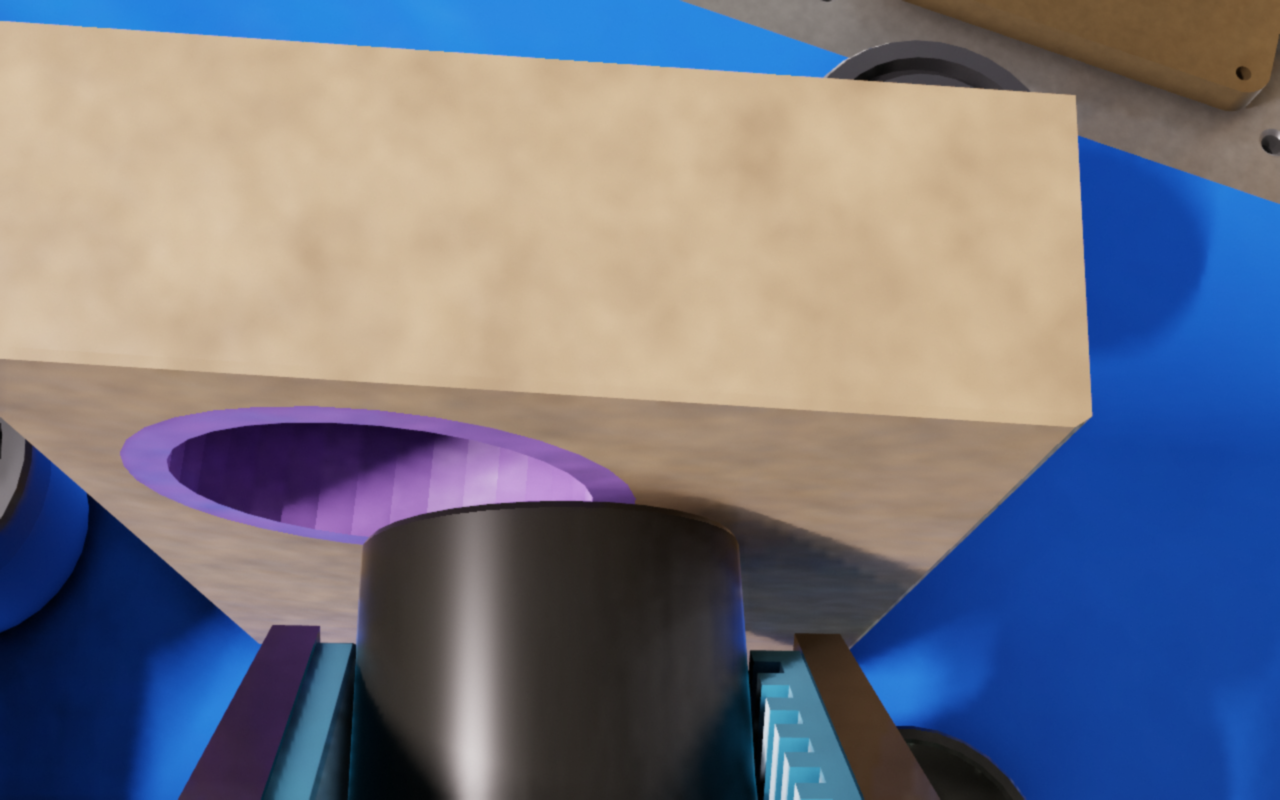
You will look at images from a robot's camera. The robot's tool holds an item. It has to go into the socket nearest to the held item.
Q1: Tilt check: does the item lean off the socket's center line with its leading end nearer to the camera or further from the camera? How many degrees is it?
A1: 0.7° nearer

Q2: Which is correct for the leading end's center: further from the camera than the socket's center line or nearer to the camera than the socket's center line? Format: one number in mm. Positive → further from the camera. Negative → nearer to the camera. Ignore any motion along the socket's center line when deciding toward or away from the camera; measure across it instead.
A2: 4.0

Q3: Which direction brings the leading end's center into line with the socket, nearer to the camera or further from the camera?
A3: Nearer

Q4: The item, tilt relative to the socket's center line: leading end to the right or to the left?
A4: Left

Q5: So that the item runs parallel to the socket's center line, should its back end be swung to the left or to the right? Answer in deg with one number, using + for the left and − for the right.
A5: 4.7

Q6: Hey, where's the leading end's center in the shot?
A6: (551, 545)

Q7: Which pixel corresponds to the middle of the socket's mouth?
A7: (383, 489)

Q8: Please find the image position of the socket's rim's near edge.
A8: (376, 425)

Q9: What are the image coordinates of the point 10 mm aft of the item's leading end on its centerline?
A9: (552, 674)

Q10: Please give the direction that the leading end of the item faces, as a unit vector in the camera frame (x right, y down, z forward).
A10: [-0.03, -0.95, 0.31]

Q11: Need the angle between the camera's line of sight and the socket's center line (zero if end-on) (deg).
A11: 74.9

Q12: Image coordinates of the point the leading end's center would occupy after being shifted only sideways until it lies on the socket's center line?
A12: (380, 518)

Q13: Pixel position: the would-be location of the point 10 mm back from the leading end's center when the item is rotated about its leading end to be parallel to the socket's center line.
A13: (541, 674)

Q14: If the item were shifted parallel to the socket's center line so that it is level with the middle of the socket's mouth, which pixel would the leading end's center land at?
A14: (553, 517)

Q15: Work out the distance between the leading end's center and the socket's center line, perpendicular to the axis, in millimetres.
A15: 13.7
